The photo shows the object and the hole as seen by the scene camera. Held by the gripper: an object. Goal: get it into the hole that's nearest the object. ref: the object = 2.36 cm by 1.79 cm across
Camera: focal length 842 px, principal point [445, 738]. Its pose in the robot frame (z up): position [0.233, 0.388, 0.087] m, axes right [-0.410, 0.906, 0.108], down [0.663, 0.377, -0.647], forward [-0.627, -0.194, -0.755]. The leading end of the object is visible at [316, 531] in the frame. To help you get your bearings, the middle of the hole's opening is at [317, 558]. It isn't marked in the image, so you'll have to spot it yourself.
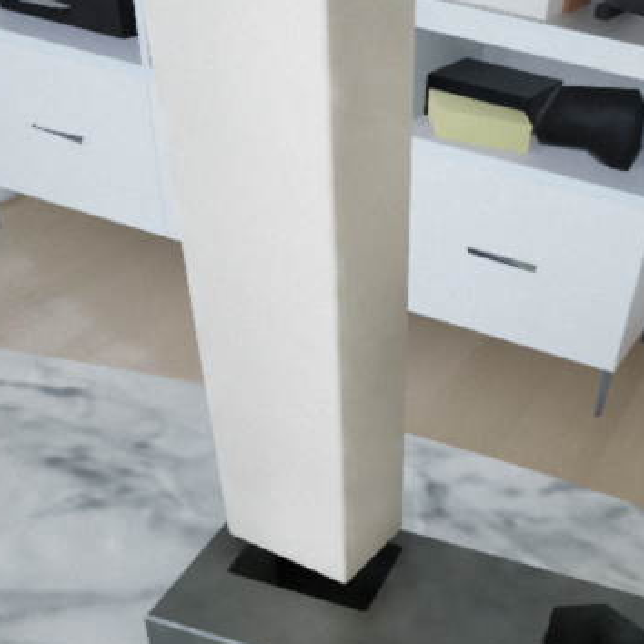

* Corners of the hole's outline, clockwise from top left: [274, 510], [404, 547], [366, 612], [225, 571]
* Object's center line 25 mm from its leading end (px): [307, 392]
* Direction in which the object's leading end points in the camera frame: [-0.06, 0.63, 0.78]
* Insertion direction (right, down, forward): [-0.11, 0.65, 0.75]
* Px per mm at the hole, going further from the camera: 3.7
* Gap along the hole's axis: 2.5 mm
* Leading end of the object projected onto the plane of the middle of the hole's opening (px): [317, 544]

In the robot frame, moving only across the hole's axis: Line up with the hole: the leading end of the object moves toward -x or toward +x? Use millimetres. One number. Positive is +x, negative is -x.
3.5

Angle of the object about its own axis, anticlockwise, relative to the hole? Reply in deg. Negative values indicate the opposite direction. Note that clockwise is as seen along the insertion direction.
-12

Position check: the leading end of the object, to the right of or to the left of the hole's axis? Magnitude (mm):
Left, 0.1 mm

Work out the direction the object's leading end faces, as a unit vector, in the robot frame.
[-0.05, 0.03, -1.00]

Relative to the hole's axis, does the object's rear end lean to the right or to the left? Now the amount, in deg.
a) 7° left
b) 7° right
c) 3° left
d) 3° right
c

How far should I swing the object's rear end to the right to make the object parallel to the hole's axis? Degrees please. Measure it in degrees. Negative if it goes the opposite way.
3

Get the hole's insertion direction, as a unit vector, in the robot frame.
[0.00, 0.00, -1.00]

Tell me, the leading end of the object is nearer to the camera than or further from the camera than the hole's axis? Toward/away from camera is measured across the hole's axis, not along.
Further

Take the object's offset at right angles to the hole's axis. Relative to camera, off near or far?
Far

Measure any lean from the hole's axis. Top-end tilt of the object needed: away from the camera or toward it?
The top end needs tilting 2° away from the camera.

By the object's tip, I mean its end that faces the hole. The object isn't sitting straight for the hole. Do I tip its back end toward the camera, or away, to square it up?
Away

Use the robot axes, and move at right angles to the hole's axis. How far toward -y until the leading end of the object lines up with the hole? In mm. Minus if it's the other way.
-2.2
